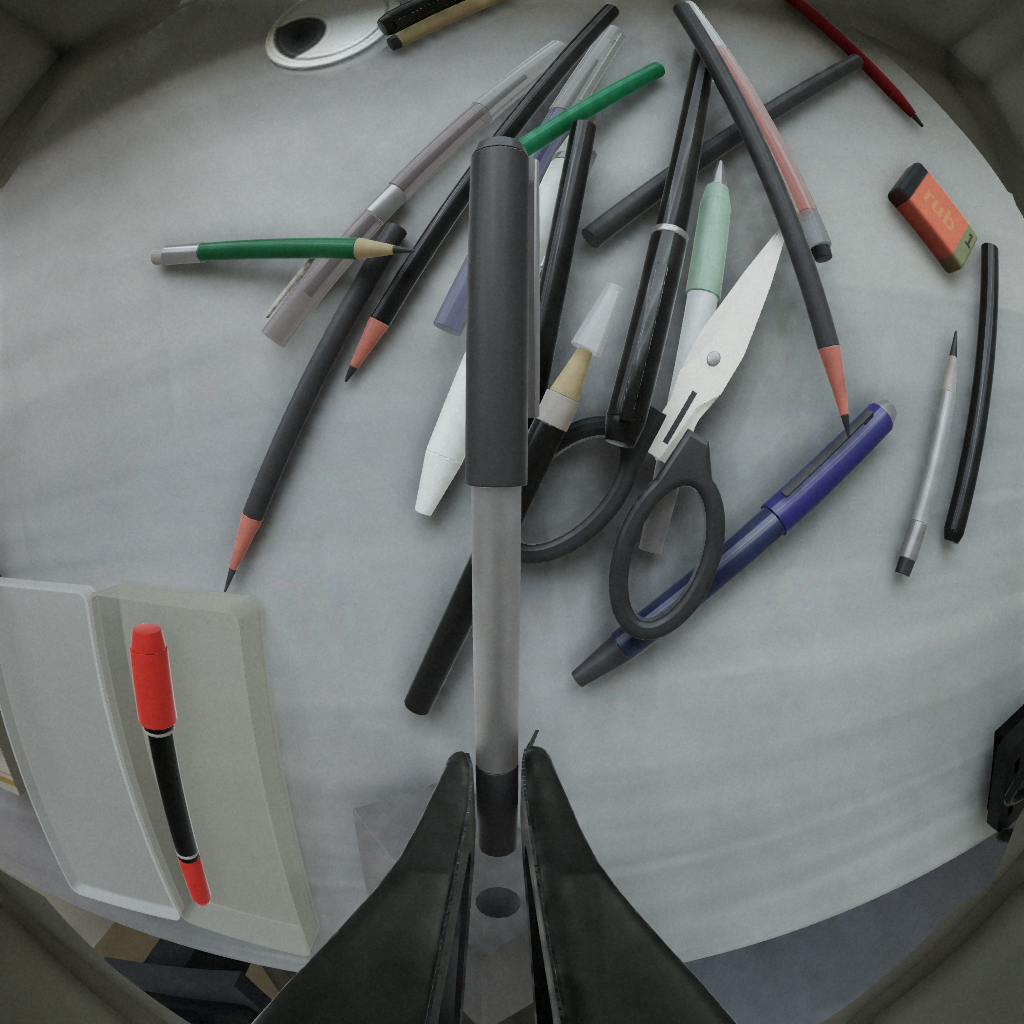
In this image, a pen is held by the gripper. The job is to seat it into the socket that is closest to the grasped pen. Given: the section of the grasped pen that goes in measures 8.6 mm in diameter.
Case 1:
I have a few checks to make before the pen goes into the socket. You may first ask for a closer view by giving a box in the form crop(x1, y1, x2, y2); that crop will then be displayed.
crop(380, 690, 660, 970)
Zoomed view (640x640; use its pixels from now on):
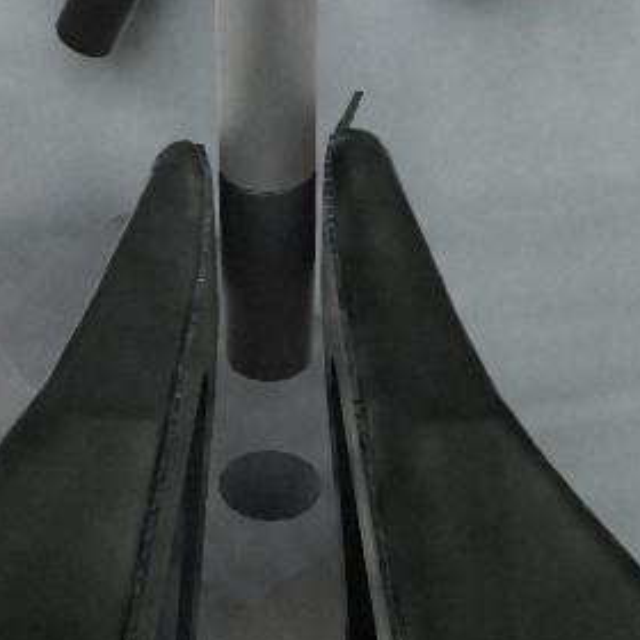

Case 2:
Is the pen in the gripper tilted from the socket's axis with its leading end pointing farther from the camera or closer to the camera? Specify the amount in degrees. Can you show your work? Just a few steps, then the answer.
If it were straight, the pen would be seen about 48° from end-on
It's seen about 45° from end-on
Its rear end leans 48 - 45 = 3° closer to the camera, so its leading end points farther from the camera
Final answer: farther, 3 degrees

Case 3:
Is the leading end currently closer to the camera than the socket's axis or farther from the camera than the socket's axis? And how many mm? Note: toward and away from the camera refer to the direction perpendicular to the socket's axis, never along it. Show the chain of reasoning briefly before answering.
Leading end at (269, 353), socket at (270, 484)
Gap along the axis ≈ 24.7 mm
Pushed straight in, it lands at (267, 510)
Its miss has a component of 25.2 px closer to the camera
Scale that way ≈ 6.38 px/mm
Offset = 25.2 / 6.38 = 3.9 mm
Final answer: closer, 3.9 mm

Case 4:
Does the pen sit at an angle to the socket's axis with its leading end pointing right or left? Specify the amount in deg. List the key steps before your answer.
Leading end at (269, 353)
30 mm back along its center line: (267, 105)
If it were straight, that would be at (272, 95)
The difference has a component of 5.4 px left
At about 11.89 px/mm, that's 5.4 / 11.89 = 0.5 mm
Its rear end leans asin(0.5 / 30) = 1° that way, so its leading end points right
Final answer: right, 1 degree

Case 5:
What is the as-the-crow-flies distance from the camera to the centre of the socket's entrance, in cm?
14.1 cm

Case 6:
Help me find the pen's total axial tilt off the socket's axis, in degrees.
3 degrees
